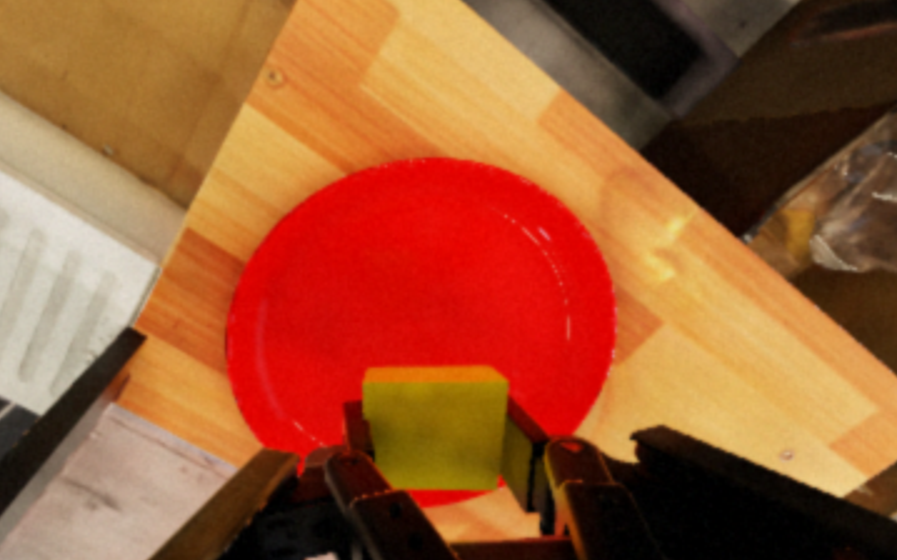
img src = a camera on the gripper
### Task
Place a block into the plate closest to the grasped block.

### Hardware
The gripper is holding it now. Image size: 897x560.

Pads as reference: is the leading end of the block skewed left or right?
right
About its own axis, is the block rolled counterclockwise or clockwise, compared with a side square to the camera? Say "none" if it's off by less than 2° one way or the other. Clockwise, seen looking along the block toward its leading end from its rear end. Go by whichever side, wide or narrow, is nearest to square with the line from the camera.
clockwise
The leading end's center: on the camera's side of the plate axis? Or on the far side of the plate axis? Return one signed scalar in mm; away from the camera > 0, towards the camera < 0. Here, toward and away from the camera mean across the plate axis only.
-14.4
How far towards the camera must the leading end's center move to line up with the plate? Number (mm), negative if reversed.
-14.4
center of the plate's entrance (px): (416, 364)
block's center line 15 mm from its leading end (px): (429, 440)
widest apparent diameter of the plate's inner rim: 387 px
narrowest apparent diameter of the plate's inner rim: 337 px
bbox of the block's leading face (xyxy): [367, 364, 491, 460]
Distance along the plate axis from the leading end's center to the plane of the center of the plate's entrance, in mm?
Can't tell exactly from this far: probably 46 to 71 mm. A closer look would help.
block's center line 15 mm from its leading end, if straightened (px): (434, 440)
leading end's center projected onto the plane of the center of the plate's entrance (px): (406, 338)
